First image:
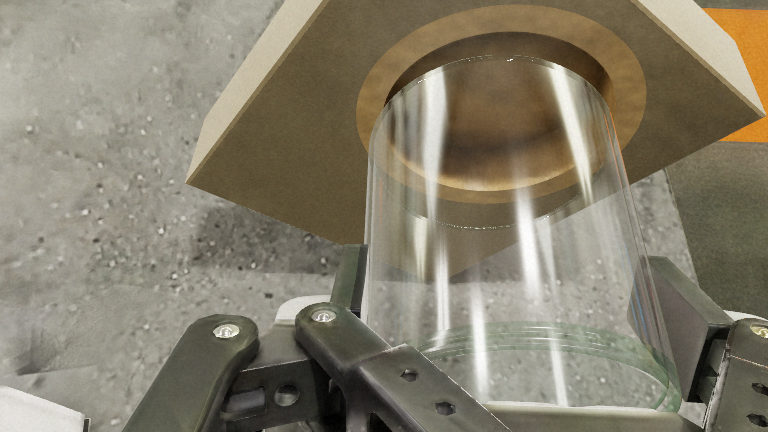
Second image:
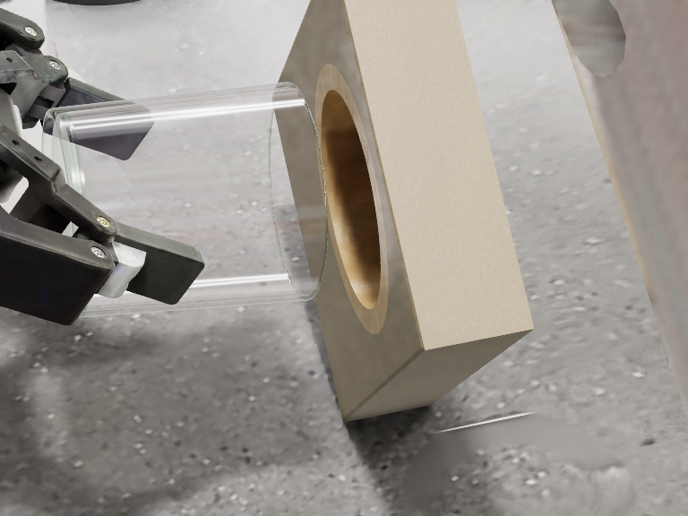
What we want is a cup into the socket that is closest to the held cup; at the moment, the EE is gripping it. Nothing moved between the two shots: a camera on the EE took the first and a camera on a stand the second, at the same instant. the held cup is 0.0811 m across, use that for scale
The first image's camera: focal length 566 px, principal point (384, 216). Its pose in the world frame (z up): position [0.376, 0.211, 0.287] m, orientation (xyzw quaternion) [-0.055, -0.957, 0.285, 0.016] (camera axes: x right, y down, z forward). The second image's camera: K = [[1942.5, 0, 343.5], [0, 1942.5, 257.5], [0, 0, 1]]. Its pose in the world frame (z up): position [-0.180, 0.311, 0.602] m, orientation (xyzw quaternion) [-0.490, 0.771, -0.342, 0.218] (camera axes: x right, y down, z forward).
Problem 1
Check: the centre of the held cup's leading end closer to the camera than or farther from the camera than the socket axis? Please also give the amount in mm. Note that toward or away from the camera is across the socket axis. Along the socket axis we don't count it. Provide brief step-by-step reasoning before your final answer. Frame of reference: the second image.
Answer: The second image: leading end at (299, 191), socket at (349, 199)
The first image: leading end at (487, 154), socket at (495, 124)
Let g be the gap along the axis, d the offset away from the second image's camera, and s the offset downward in the second image
s ≈ -6.4 mm
In the second image it looks 17.7 mm out along the axis: 0.98 g + 0.2 d = 17.7
In the first image it looks -3.3 mm across the axis (right is positive): -0.87 d + 0.49 s = -3.3
Solving: g = 18.0 mm, d = 0.2 mm
So: 0.2 mm farther
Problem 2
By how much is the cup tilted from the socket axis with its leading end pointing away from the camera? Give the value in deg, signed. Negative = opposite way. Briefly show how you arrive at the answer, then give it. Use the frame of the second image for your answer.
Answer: If it were straight, the cup would be seen about 80° from end-on
It's seen about 75° from end-on
Its back end leans 80 - 75 = 5° closer to the camera, so its leading end points farther from the camera
So: 5
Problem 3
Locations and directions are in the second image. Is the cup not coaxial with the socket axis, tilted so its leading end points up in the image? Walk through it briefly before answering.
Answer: Leading end at (299, 191)
50 mm back along its center line: (167, 203)
If it were straight, that would be at (167, 214)
The difference has a component of 10.7 px up in the image
At about 2.74 px/mm, that's 10.7 / 2.74 = 3.9 mm
Its back end leans asin(3.9 / 50) = 4° that way, so its leading end points down in the image
So: No
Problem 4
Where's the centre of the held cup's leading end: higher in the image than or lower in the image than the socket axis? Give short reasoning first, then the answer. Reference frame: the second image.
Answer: Leading end at (299, 191), socket at (349, 199)
Gap along the axis ≈ 18.1 mm
Pushed straight in, it lands at (346, 182)
Its miss has a component of 17.3 px up in the image
Scale that way ≈ 2.69 px/mm
Offset = 17.3 / 2.69 = 6.4 mm
So: Higher
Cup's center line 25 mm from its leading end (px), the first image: (493, 210)
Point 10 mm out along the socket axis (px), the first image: (497, 145)
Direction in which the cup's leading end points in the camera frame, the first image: [0.05, -0.77, 0.63]
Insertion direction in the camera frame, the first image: [0.06, -0.84, 0.55]
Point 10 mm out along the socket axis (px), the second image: (323, 204)
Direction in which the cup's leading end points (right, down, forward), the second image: [0.96, -0.10, 0.27]
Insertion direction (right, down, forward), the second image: [0.96, -0.18, 0.20]
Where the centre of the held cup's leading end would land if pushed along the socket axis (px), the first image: (485, 115)
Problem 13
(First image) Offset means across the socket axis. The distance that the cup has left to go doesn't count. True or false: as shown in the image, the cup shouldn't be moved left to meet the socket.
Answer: True
